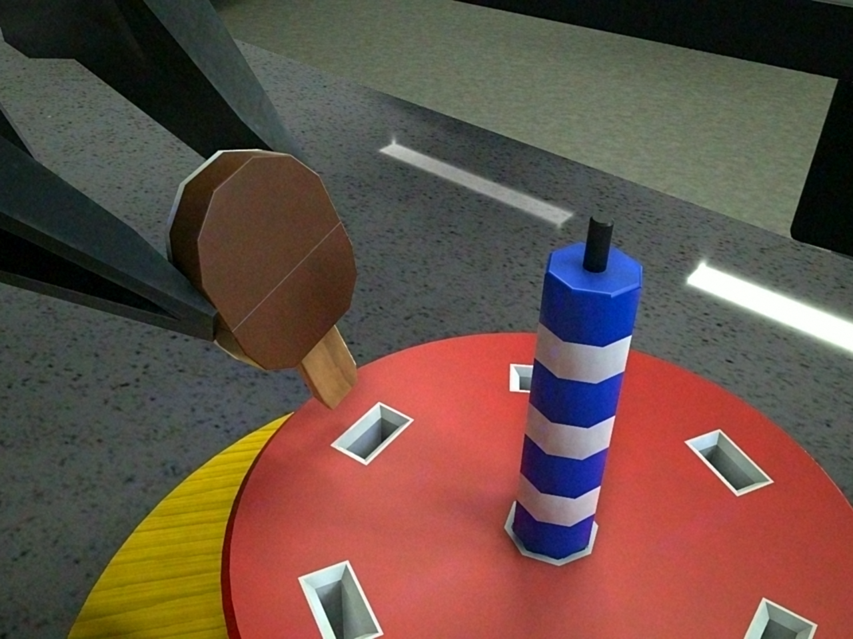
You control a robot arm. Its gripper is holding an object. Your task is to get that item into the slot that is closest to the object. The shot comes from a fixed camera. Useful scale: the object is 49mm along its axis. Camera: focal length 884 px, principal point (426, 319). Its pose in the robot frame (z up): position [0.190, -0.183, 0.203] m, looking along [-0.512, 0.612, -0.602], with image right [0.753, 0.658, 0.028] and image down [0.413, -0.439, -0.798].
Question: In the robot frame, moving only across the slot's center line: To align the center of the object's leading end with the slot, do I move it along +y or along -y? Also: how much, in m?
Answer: 0.0013 m +y

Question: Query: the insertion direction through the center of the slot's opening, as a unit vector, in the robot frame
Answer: [0.00, 0.00, -1.00]

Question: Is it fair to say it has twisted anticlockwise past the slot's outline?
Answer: No

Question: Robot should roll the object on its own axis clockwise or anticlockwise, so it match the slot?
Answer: anticlockwise

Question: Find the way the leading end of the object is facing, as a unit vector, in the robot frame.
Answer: [0.20, 0.29, -0.94]

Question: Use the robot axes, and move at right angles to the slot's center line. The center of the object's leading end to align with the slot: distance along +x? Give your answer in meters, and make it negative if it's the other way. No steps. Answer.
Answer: 0.0058

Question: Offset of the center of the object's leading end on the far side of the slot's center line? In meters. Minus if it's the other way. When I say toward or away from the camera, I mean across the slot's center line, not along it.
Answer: 0.0032

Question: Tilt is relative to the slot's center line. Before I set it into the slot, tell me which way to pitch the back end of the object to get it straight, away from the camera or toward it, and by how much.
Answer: Away from the camera by 4°

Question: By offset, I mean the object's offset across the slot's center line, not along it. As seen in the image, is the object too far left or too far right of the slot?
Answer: Too far left

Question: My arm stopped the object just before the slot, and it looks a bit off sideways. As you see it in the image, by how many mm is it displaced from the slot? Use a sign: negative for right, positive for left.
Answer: +5.0 mm

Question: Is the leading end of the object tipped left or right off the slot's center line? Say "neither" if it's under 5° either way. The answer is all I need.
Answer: Right

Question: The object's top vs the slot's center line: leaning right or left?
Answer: Left

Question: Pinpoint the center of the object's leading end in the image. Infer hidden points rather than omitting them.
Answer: (343, 395)

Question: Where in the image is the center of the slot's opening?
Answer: (372, 432)

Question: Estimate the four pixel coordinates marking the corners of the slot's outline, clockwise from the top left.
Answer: (338, 444), (380, 407), (405, 420), (365, 459)

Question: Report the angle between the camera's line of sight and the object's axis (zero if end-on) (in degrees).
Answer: 48

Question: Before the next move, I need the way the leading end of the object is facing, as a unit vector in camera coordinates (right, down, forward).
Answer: [0.31, 0.70, 0.64]

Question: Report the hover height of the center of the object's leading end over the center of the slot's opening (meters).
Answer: 0.0062

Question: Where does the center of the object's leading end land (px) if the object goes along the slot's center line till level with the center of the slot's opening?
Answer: (344, 420)
